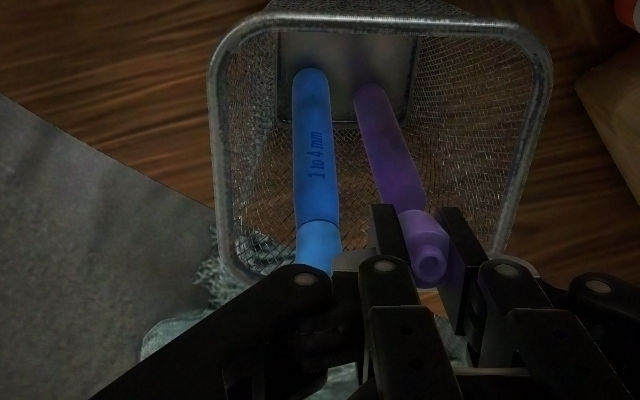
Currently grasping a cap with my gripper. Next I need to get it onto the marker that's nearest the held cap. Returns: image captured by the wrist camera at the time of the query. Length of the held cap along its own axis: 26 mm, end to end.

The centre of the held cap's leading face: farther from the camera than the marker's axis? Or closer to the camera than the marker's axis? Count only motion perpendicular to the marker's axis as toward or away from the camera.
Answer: Closer
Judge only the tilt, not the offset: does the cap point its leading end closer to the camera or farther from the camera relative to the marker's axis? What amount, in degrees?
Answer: 17° farther
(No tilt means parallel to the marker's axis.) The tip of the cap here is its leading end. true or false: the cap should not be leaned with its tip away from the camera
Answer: true
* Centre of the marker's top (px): x=405, y=202
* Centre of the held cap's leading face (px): x=412, y=232
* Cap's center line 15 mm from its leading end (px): x=421, y=251
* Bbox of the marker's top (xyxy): [384, 184, 426, 219]
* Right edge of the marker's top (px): x=426, y=195
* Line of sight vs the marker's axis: 37°
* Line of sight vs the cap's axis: 23°
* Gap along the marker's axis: 28.5 mm
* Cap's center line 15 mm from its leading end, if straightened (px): x=422, y=264
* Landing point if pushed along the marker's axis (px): x=397, y=183
